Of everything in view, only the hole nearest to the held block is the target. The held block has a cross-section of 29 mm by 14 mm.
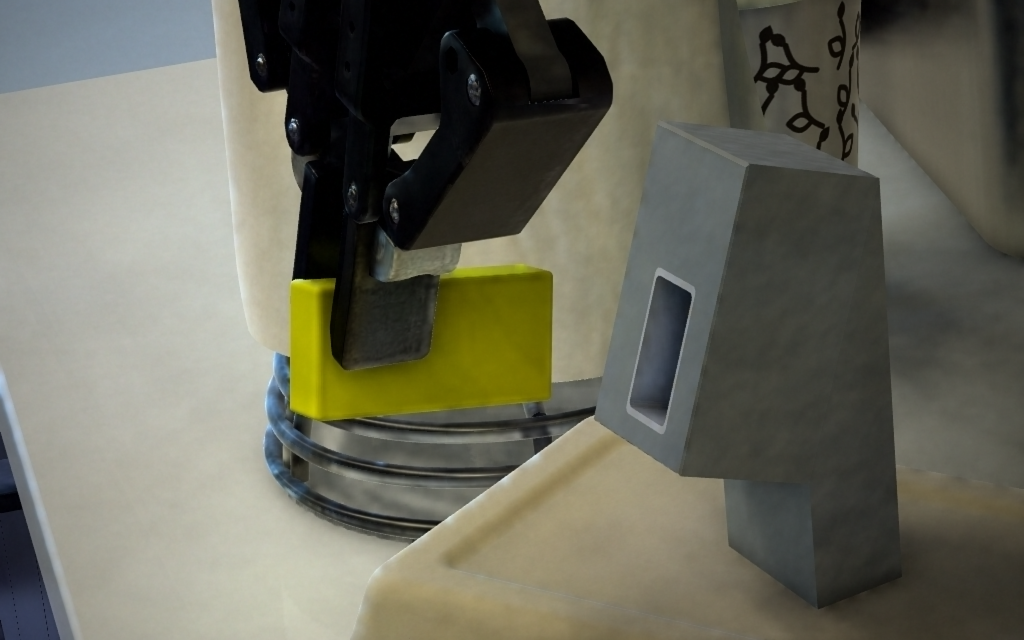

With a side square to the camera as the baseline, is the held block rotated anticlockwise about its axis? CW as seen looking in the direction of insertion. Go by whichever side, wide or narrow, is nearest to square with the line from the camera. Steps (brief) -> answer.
Across its leading end, its midline runs from [537, 396] to [539, 267]
Square to the camera, that would run from [543, 396] to [533, 266]
So it's rolled about 11° clockwise
Final answer: no
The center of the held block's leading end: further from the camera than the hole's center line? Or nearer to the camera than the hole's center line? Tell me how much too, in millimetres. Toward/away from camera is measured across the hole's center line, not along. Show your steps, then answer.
Leading end at [538, 331], hole at [660, 350]
Gap along the axis ≈ 31.3 mm
Pushed straight in, it lands at [658, 341]
Its miss has a component of 2.7 px further from the camera
Scale that way ≈ 2.33 px/mm
Offset = 2.7 / 2.33 = 1.2 mm
Final answer: further, 1.2 mm
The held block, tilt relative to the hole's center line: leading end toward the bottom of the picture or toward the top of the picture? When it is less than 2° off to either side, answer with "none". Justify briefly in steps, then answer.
Leading end at [538, 331]
50 mm back along its center line: [337, 347]
If it were straight, that would be at [336, 315]
The difference has a component of 32.0 px toward the bottom of the picture
At about 4.66 px/mm, that's 32.0 / 4.66 = 6.9 mm
Its rear end leans asin(6.9 / 50) = 8° that way, so its leading end points toward the top of the picture
Final answer: up
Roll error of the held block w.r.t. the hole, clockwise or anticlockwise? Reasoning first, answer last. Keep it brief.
Across its leading end, its midline runs from [537, 396] to [539, 267]
Matched to the hole, that would run from [532, 393] to [544, 268]
So it's rolled about 8° anticlockwise
Final answer: anticlockwise
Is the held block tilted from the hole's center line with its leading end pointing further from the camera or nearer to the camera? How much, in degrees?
further, 1°
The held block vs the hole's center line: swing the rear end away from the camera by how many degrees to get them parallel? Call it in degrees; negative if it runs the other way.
1
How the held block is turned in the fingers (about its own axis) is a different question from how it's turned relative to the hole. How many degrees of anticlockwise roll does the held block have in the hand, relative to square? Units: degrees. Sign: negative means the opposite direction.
22
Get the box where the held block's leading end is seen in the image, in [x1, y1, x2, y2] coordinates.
[521, 262, 555, 401]
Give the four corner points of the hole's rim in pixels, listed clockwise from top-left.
[657, 273], [693, 294], [663, 427], [628, 405]
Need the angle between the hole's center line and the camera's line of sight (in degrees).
58°
